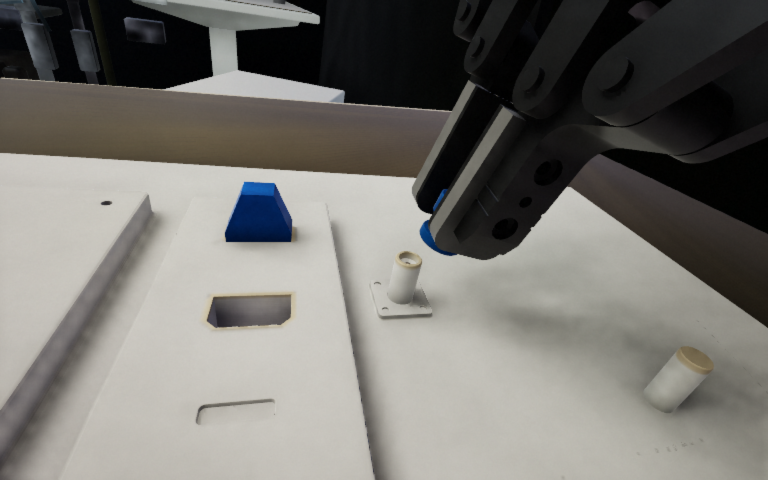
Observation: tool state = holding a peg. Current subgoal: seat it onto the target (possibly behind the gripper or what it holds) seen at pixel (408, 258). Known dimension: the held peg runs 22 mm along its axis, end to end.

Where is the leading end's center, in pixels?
(438, 241)
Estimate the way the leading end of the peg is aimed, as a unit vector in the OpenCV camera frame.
[-0.39, 0.77, 0.51]
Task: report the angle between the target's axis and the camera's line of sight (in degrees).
56
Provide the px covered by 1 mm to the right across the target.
3.3
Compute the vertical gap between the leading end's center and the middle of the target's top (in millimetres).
4
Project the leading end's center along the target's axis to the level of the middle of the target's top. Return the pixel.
(435, 253)
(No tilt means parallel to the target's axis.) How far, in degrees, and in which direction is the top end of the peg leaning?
14° to the right
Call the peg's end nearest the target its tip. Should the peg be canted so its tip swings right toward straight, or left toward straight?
Right
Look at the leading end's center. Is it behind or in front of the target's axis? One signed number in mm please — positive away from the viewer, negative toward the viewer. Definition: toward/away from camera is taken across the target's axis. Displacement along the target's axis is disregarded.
+6
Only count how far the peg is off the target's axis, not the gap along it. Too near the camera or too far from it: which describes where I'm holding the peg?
Too far from it.
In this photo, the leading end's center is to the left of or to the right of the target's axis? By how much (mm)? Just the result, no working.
8 mm right
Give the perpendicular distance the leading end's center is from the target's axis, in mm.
10
